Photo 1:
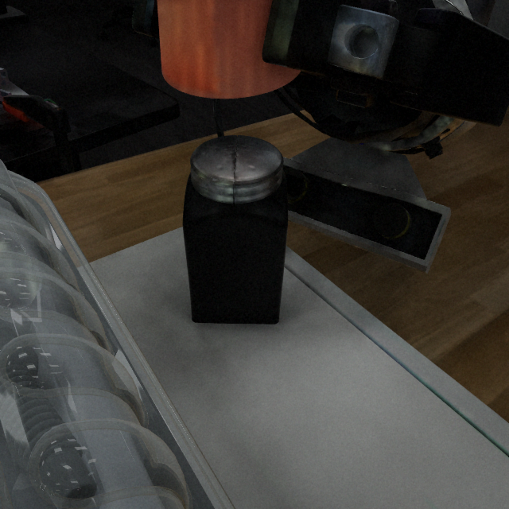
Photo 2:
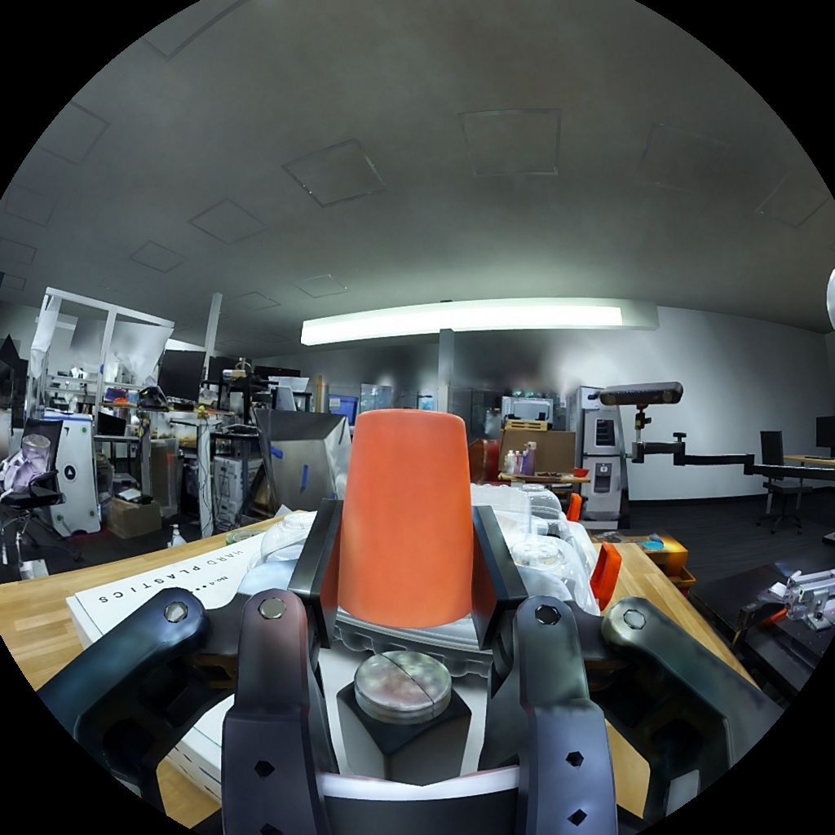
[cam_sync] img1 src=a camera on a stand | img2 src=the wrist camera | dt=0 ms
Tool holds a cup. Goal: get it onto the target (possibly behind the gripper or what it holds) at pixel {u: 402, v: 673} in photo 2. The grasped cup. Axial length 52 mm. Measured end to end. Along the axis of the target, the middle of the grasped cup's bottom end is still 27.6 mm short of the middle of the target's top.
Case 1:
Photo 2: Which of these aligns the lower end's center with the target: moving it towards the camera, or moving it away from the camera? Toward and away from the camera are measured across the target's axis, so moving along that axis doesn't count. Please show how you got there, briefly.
Photo 2: lower end at (404,597), target at (402,673)
Photo 1: lower end at (232,66), target at (239,148)
Let g be the gap along the axis, d the offset away from photo 2's camera, and s the offset to the right in photo 2
s ≈ 0.0 mm
In photo 2 it looks 22.7 mm out along the axis: 0.73 g + 0.69 d = 22.7
In photo 1 it looks 22.9 mm out along the axis: 0.88 g - 0.38 d + 0.27 s = 22.9
Solving: g = 27.6 mm, d = 3.7 mm
=> Towards
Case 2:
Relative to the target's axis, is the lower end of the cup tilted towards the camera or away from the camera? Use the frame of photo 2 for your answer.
Towards
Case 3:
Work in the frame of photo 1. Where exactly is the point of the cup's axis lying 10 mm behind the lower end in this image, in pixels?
(230,29)
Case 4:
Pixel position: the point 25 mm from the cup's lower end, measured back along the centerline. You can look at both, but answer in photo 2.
(406,515)
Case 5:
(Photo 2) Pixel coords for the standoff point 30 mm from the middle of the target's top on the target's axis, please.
(404,597)
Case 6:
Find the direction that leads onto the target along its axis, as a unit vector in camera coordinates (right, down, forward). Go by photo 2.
[-0.03, 1.00, -0.03]
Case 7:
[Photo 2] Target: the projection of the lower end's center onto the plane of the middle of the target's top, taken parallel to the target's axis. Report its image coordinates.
(402,665)
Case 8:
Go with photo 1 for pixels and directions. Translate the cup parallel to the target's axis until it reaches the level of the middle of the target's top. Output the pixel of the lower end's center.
(232,152)
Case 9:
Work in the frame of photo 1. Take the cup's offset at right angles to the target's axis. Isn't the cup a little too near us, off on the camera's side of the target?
Yes
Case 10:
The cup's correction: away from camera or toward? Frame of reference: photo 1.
Away from the camera.
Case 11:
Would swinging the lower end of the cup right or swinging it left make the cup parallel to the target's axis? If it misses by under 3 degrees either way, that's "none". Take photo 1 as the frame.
Left
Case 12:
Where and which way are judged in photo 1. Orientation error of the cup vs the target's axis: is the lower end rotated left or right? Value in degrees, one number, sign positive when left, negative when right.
-4
